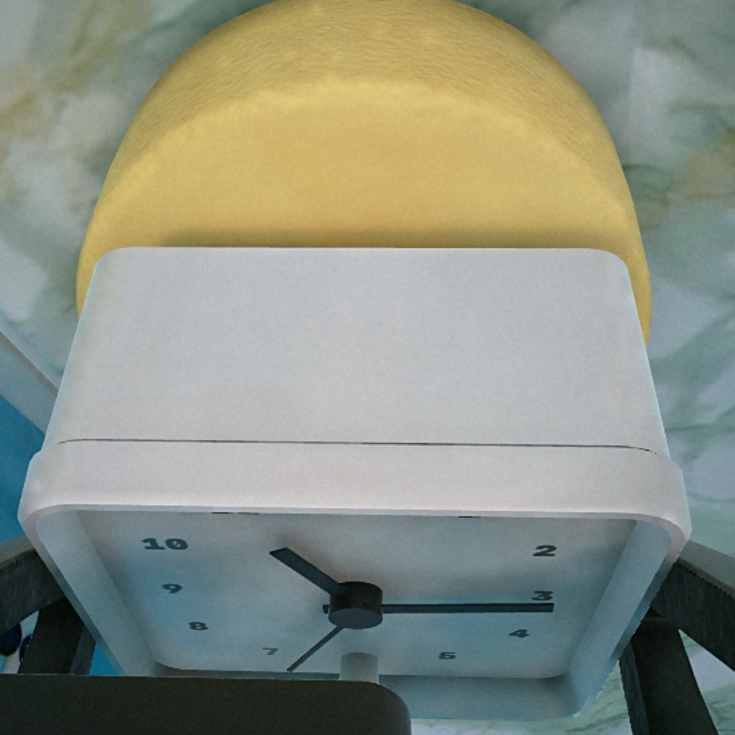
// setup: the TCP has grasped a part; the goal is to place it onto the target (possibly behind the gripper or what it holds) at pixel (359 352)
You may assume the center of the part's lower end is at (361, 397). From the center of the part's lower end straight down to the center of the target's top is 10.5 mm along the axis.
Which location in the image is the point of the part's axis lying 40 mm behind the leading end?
(355, 618)
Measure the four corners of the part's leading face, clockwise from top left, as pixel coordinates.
(85, 240), (636, 241), (555, 507), (177, 501)
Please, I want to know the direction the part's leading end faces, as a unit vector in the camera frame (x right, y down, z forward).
[0.04, -0.83, 0.55]
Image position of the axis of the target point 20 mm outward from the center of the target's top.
(354, 433)
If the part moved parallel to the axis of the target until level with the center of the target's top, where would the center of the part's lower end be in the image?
(364, 356)
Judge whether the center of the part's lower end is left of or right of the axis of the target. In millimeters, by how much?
Right, 1 mm
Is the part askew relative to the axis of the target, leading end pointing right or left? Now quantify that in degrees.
Left, 1°
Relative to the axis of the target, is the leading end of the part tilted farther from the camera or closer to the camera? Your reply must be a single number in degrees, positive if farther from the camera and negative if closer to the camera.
-12
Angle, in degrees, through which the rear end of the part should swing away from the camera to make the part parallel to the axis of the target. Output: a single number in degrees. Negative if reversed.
-12
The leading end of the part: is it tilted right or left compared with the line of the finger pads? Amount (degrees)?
0°
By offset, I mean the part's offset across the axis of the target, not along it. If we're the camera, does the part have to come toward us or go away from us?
toward us
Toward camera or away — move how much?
1 mm toward the camera.
